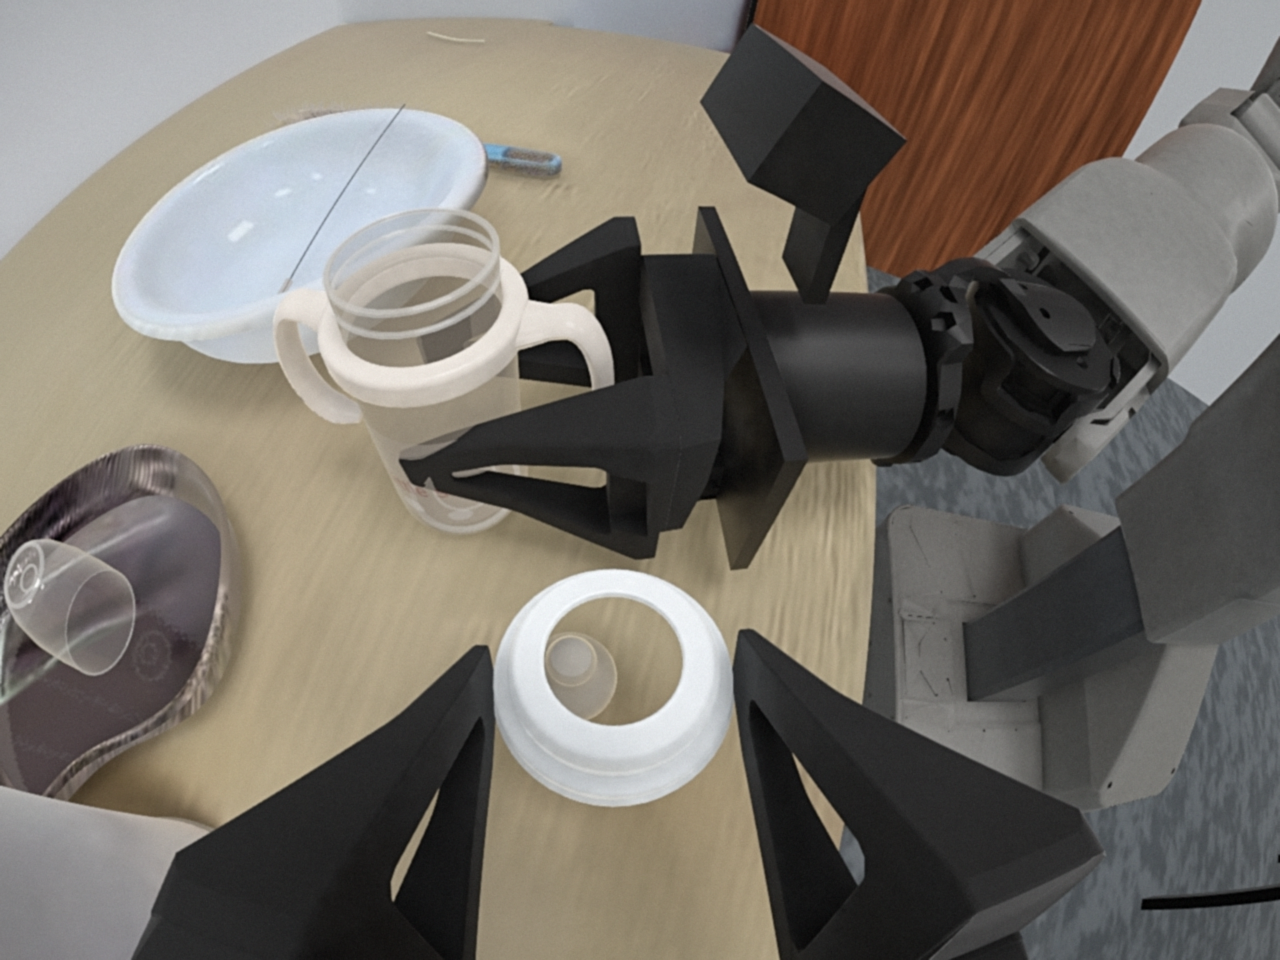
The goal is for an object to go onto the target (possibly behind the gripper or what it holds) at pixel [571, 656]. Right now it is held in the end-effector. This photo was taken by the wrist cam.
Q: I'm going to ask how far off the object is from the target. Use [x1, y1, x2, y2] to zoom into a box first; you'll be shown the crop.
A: [390, 460, 800, 870]
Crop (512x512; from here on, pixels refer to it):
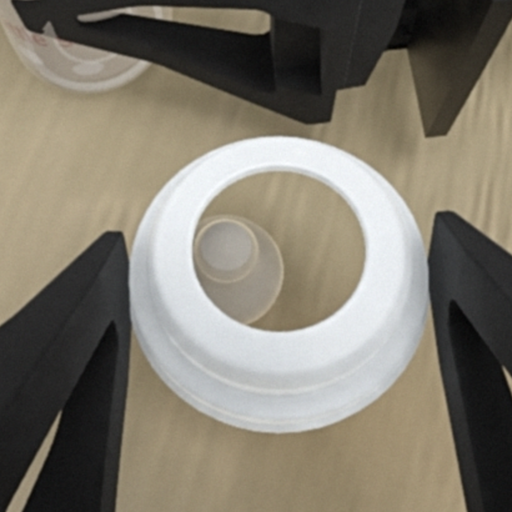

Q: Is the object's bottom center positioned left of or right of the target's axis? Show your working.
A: Bottom at [278, 285], target at [226, 244]
Gap along the axis ≈ 7.7 mm
Pushed straight on, it lands at [275, 292]
Its miss has a component of 51.0 px right
Scale that way ≈ 5.43 px/mm
Offset = 51.0 / 5.43 = 9.4 mm
So: right

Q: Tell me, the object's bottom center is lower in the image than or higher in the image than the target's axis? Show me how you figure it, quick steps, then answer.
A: Bottom at [278, 285], target at [226, 244]
Gap along the axis ≈ 7.7 mm
Pushed straight on, it lands at [275, 292]
Its miss has a component of 45.6 px down in the image
Scale that way ≈ 5.22 px/mm
Offset = 45.6 / 5.22 = 8.7 mm
So: lower

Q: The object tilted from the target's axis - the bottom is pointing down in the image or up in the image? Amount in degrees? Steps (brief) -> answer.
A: Bottom at [278, 285]
20 mm back along its center line: [279, 253]
If it were straight, that would be at [288, 262]
The difference has a component of 8.7 px up in the image
At about 6.59 px/mm, that's 8.7 / 6.59 = 1.3 mm
Its top leans asin(1.3 / 20) = 4° that way, so its bottom points down in the image
So: down, 4°
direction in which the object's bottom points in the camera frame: [-0.05, 0.58, 0.81]
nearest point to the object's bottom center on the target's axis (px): [226, 234]
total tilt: 5°
